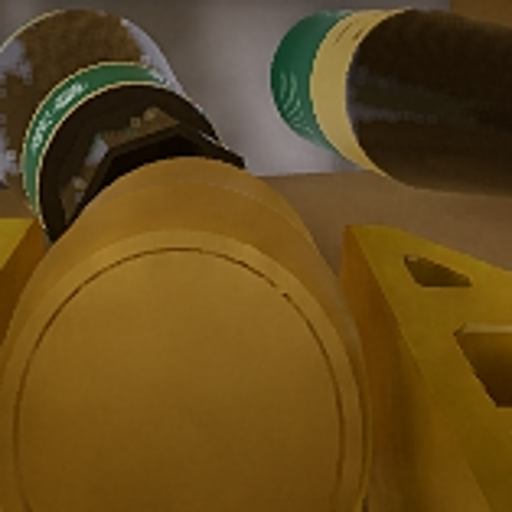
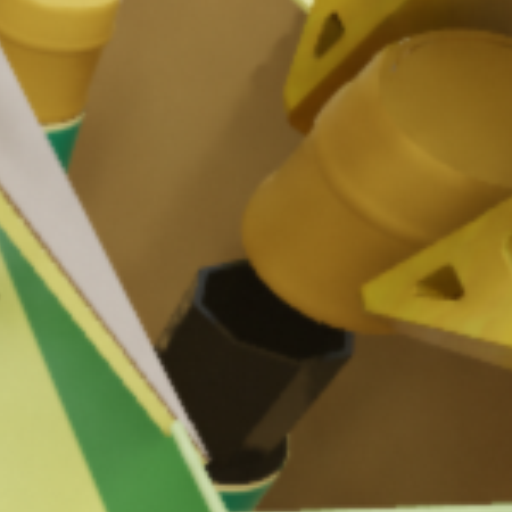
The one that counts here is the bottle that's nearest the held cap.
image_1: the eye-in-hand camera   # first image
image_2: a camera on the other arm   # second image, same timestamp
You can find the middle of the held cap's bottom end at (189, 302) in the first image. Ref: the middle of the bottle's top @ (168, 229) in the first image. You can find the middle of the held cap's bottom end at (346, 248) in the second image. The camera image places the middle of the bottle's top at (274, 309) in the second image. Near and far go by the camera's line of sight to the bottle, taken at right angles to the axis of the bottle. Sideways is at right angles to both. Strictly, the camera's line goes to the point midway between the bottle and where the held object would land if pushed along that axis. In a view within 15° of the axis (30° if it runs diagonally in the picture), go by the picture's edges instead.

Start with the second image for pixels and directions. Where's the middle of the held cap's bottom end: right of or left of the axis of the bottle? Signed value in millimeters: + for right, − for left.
3.7
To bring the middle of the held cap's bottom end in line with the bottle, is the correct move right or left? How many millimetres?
left, 3.7 mm
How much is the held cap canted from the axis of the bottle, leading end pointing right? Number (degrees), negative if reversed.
-8
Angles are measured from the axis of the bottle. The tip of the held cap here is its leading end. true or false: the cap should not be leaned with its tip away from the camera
true
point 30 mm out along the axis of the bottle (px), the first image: (224, 302)
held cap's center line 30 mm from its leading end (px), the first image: (179, 408)
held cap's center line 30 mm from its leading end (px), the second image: (475, 125)
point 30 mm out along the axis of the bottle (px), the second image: (367, 173)
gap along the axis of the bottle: 14.7 mm
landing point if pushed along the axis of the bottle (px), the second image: (301, 310)
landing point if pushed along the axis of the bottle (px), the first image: (166, 266)
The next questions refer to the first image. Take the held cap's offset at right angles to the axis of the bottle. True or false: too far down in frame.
True
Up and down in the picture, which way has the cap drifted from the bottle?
Down
